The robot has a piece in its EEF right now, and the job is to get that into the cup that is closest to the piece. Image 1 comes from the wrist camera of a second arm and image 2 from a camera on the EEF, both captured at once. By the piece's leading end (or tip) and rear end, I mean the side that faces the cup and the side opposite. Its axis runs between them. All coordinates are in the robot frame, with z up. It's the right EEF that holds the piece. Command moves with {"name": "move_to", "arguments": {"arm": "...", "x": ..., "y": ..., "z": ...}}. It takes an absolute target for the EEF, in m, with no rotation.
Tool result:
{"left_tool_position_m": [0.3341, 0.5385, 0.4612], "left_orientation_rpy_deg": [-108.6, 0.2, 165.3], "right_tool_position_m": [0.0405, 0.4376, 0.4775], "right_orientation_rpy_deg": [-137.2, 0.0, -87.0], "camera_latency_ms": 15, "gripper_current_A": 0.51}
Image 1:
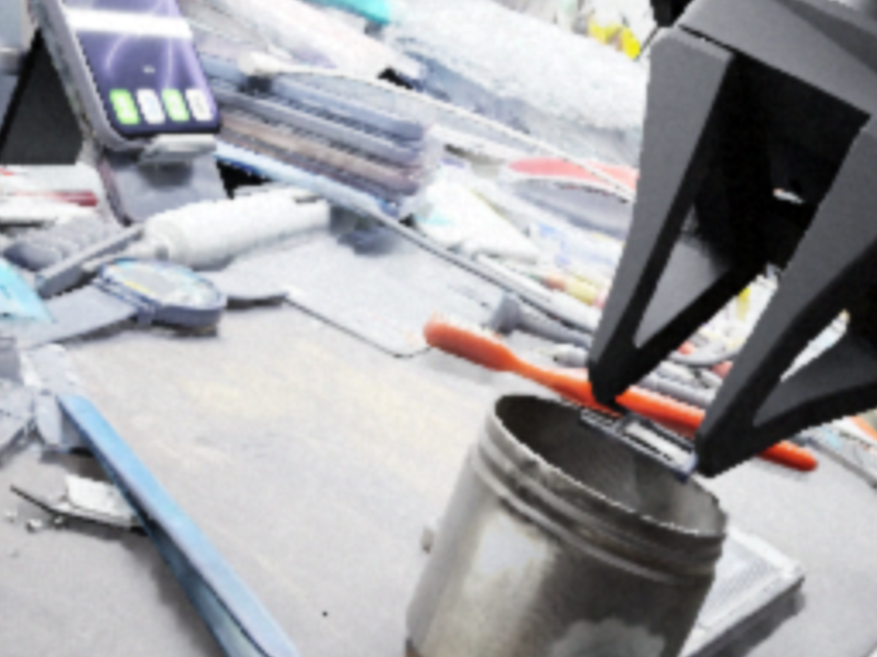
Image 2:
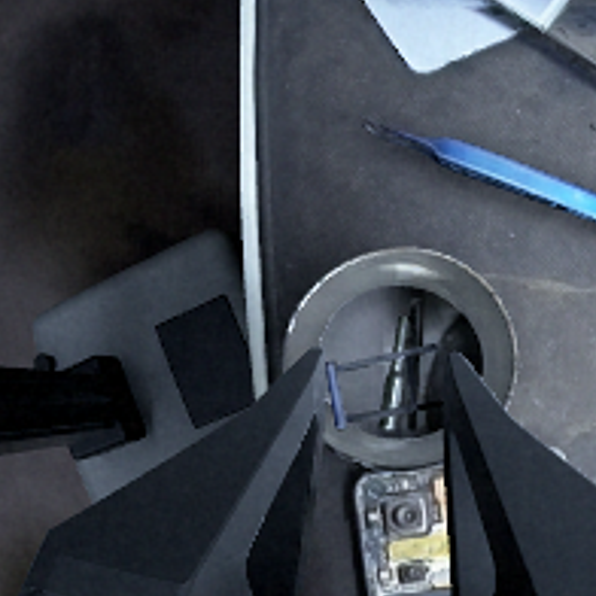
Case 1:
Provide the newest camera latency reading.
15 ms

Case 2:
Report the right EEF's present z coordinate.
0.4775 m
